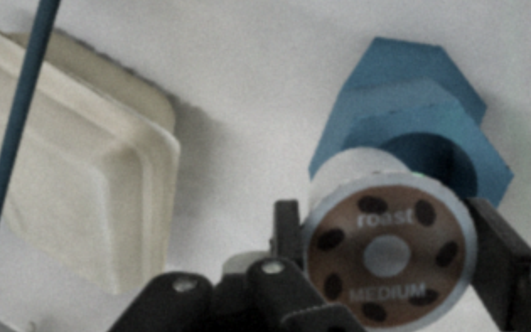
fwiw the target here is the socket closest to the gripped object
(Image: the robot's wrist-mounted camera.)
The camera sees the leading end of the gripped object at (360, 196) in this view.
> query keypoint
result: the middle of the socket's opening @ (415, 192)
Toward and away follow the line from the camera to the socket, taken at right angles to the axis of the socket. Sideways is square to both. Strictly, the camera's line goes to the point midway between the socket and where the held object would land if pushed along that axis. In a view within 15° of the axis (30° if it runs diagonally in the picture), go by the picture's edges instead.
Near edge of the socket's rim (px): (389, 139)
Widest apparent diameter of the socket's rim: 127 px
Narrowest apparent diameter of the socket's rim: 113 px
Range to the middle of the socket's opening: 20.5 cm
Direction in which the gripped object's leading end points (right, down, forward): [-0.05, -0.30, 0.95]
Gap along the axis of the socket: 3 mm
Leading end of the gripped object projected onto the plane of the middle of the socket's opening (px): (359, 193)
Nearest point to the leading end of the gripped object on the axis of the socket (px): (416, 195)
